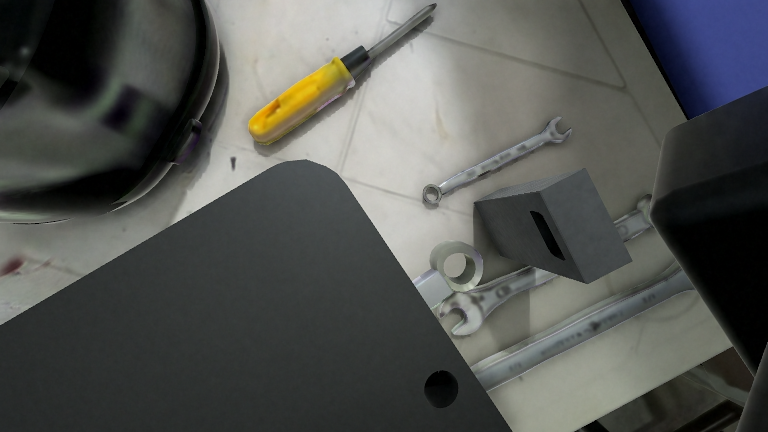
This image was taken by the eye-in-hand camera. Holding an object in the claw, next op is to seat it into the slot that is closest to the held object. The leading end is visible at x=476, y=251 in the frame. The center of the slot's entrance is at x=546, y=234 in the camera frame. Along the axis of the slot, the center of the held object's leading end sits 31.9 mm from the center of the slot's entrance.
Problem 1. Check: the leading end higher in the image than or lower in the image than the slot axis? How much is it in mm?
higher, 7.5 mm
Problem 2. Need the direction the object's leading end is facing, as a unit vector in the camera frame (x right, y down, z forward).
[0.83, -0.56, 0.07]
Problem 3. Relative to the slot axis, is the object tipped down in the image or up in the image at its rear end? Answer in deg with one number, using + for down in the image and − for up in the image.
8
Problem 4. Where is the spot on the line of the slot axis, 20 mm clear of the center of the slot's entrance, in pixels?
x=508, y=254
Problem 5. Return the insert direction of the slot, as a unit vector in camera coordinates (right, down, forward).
[0.89, -0.45, 0.01]
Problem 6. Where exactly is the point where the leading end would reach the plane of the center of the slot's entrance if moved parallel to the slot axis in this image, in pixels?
x=537, y=220
